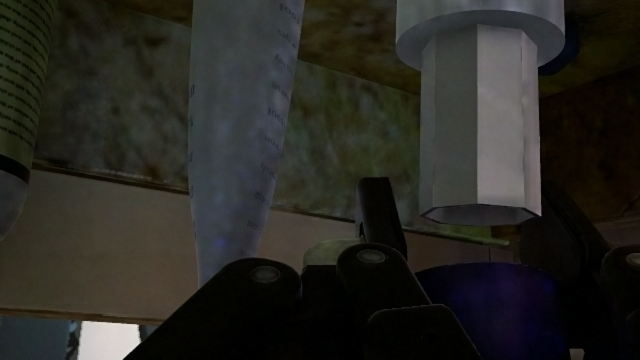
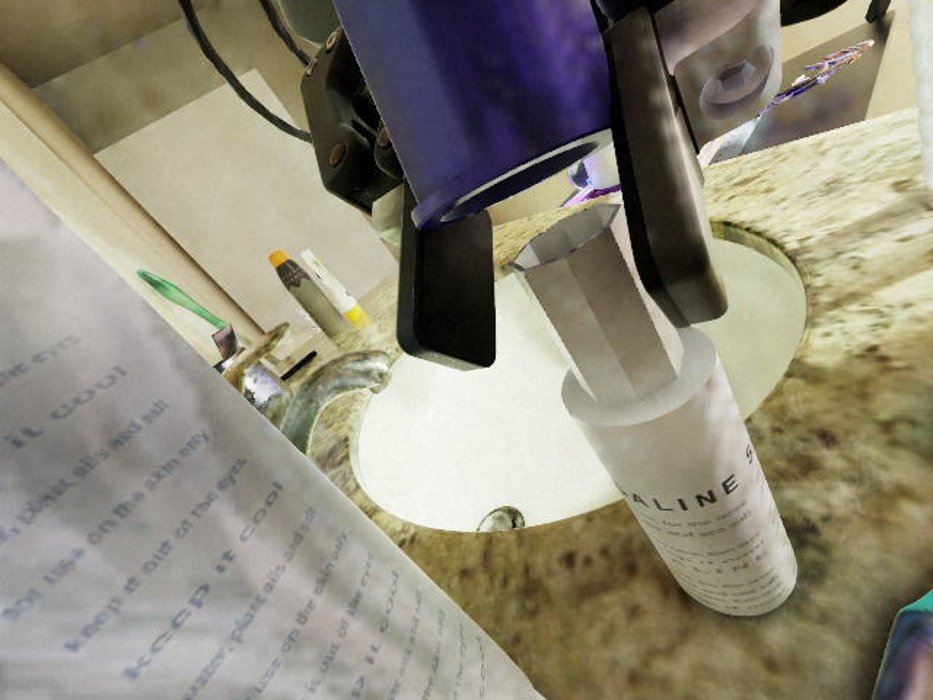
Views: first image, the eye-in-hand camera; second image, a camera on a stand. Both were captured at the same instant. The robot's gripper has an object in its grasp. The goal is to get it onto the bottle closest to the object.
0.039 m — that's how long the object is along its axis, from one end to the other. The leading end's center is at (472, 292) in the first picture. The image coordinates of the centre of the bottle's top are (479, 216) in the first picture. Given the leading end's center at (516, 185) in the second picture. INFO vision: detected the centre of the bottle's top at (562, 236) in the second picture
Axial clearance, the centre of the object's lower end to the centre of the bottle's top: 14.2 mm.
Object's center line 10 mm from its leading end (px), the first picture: (477, 339)
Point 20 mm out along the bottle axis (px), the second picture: (512, 138)
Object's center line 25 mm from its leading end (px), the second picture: (453, 19)
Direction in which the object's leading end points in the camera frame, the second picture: [0.40, 0.89, 0.22]
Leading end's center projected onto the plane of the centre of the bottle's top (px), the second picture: (556, 259)
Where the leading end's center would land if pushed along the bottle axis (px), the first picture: (472, 225)
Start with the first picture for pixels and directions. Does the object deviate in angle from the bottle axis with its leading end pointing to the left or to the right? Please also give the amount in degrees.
Left, 5 deg
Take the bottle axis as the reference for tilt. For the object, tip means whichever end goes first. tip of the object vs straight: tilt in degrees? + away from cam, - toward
+14°
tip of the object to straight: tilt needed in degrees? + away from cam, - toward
-14°
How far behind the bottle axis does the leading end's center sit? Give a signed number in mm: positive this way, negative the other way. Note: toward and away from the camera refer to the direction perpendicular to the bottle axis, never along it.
11
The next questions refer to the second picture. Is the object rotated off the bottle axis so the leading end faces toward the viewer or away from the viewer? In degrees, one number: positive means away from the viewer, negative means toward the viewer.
-14
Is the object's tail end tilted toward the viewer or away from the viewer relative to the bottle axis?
Away
